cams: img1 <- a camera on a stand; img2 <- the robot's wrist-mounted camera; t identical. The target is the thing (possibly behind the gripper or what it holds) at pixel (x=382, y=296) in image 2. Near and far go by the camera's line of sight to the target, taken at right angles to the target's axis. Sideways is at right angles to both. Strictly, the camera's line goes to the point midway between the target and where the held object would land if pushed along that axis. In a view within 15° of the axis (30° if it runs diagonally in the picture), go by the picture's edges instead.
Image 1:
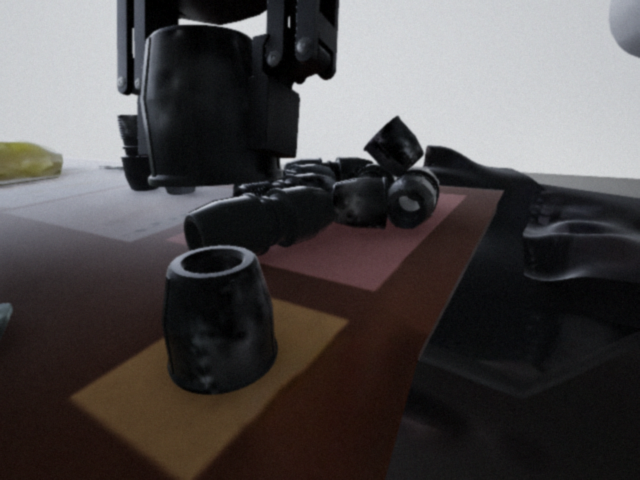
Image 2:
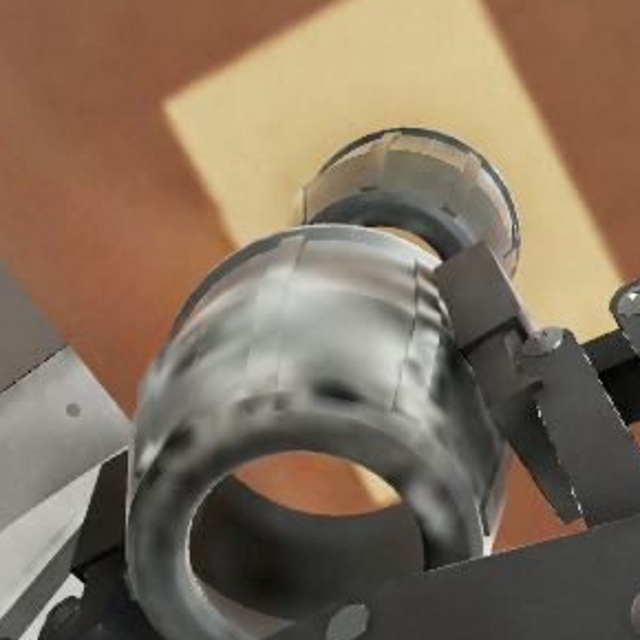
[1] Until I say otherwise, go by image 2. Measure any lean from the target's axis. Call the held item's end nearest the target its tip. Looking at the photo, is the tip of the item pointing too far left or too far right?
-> It's pointing too far left.
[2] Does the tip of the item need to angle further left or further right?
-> Further right
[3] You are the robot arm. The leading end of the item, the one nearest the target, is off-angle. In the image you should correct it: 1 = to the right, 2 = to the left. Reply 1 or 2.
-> 1
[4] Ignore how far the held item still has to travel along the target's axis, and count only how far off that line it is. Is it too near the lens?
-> No
